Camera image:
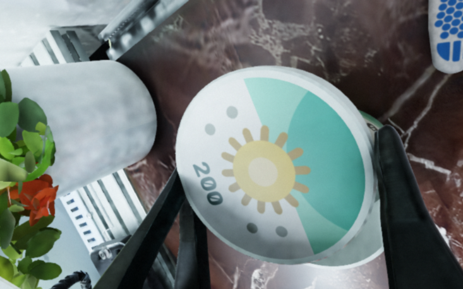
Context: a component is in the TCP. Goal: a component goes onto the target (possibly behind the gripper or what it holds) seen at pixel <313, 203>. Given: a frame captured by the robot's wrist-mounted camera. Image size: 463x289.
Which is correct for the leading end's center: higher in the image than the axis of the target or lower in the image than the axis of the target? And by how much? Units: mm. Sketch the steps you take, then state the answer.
Leading end at [272, 162], target at [313, 203]
Gap along the axis ≈ 24.4 mm
Pushed straight on, it lands at [289, 146]
Its miss has a component of 52.0 px toward the top of the picture
Scale that way ≈ 1.81 px/mm
Offset = 52.0 / 1.81 = 28.7 mm
Answer: 28.7 mm higher
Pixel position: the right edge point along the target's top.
[399, 223]
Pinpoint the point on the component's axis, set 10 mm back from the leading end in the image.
[264, 170]
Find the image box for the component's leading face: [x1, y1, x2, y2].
[193, 66, 376, 244]
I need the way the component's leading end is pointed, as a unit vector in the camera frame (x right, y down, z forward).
[0.45, -0.30, 0.84]
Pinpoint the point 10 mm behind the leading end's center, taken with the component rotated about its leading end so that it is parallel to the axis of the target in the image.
[264, 170]
